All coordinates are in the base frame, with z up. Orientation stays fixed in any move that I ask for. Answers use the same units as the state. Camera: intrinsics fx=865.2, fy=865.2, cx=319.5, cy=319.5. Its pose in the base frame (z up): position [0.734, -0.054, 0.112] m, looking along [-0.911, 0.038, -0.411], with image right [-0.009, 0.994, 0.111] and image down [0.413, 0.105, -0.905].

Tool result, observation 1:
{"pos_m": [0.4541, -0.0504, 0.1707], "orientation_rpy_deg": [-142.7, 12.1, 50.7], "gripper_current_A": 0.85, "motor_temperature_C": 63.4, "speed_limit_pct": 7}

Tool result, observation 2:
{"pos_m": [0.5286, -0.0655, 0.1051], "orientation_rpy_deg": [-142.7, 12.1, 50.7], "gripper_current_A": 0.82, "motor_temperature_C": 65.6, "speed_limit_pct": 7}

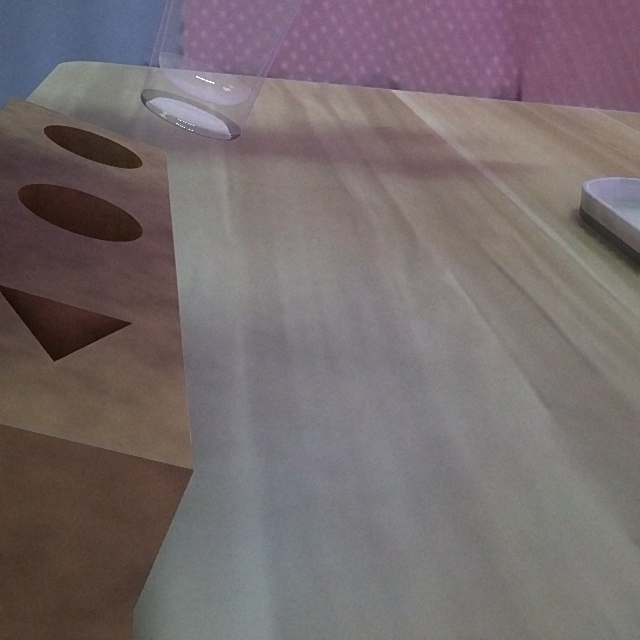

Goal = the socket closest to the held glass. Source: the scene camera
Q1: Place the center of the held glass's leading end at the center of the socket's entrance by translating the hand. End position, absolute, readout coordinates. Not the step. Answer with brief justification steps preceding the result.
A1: Now at [0.5286, -0.0655, 0.1051]
Move by [0.0114, -0.0215, -0.0209]
x: 0.5286 + 0.0114 = 0.5400
y: -0.0655 - 0.0215 = -0.0870
z: 0.1051 - 0.0209 = 0.0842
Final answer: [0.5400, -0.0870, 0.0842]
